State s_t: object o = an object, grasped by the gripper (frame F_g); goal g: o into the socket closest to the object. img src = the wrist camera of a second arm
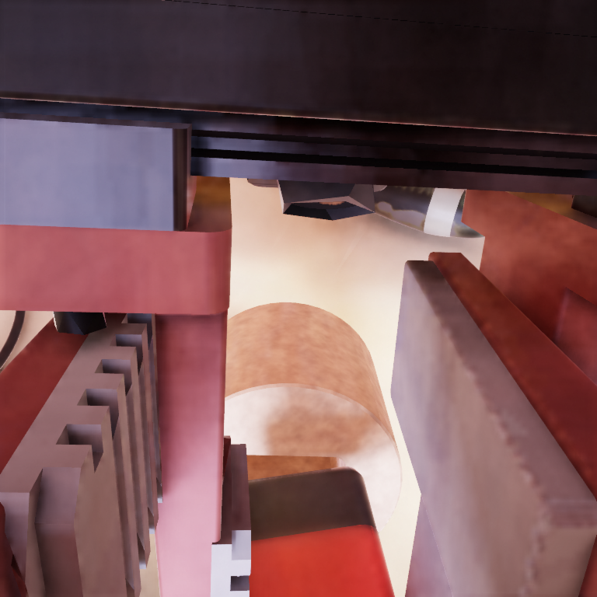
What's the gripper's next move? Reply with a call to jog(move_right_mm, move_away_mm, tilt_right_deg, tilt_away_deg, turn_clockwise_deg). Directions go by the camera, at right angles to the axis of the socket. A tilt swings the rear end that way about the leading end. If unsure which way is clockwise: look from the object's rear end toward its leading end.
jog(-2.4, 9.2, -4, -5, 9)
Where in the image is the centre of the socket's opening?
x=286, y=486
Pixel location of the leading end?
x=298, y=497
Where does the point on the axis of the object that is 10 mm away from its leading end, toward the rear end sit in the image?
x=303, y=539
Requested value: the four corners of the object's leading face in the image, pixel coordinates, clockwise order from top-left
x=230, y=478, x=357, y=460, x=361, y=514, x=241, y=532
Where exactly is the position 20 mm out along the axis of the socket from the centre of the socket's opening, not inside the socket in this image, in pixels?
x=286, y=556
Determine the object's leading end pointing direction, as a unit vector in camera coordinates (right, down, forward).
[-0.10, -0.46, 0.88]
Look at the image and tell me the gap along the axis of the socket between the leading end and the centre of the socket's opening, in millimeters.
14
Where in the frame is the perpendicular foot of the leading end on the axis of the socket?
x=286, y=534
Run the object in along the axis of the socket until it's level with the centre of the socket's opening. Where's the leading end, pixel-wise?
x=296, y=451
